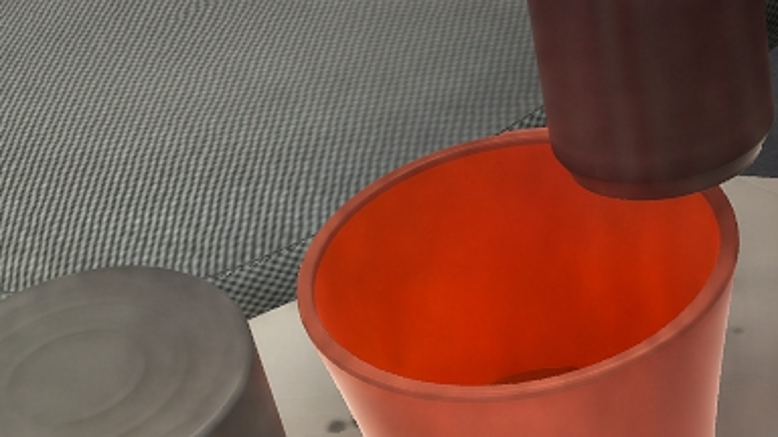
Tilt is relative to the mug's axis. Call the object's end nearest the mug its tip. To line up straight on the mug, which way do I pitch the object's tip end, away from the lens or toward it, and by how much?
Away from the lens, 5°

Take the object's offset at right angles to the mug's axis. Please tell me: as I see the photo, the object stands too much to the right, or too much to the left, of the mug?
Too much to the right
